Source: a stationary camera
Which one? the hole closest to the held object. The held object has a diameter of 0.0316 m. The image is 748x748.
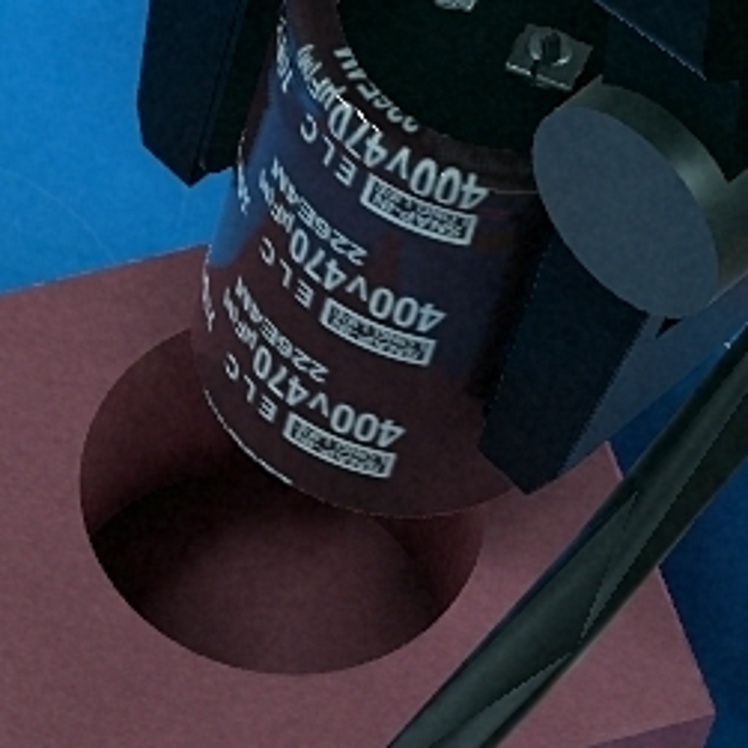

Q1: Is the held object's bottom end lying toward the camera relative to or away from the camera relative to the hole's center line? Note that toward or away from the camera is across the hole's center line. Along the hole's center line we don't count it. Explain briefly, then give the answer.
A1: Lower end at (384, 354), hole at (283, 491)
Gap along the axis ≈ 3.6 mm
Pushed straight in, it lands at (379, 376)
Its miss has a component of 133.7 px away from the camera
Scale that way ≈ 10.98 px/mm
Offset = 133.7 / 10.98 = 12.2 mm
=> Away
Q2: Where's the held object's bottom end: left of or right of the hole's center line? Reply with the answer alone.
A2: Right
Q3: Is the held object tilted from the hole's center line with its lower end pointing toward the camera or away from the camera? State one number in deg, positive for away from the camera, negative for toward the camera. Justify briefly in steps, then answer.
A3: If it were straight, the held object would be seen about 30° from end-on
It's seen about 35° from end-on
Its top leans 35 - 30 = 5° away from the camera, so its lower end points toward the camera
=> -5
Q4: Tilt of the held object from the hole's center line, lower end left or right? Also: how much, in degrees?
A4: Left, 3 deg
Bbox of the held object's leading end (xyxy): [189, 190, 579, 523]
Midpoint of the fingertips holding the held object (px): (428, 242)
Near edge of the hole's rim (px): (241, 669)
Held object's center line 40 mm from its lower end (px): (484, 63)
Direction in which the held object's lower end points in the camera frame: [-0.14, 0.50, 0.85]
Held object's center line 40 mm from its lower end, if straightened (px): (448, 93)
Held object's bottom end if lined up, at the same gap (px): (288, 470)
